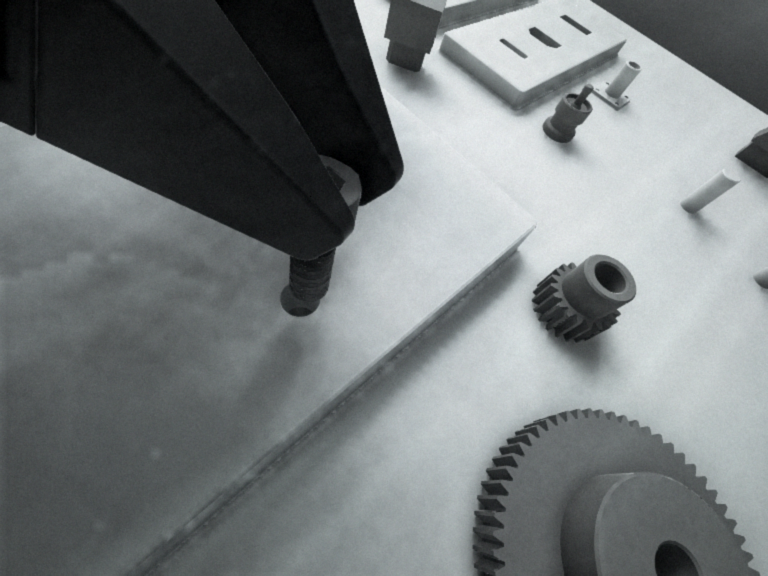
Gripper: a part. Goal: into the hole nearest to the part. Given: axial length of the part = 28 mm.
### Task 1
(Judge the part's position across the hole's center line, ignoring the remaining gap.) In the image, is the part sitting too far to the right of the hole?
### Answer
Yes
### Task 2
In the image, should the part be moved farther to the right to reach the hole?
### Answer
No
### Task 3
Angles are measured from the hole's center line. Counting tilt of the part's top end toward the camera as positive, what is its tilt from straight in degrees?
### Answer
-5°
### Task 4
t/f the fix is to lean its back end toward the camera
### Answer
true
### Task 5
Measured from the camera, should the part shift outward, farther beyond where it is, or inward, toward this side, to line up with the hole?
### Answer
Outward
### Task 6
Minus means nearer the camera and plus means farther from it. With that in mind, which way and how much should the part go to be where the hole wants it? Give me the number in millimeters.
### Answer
+1.6 mm
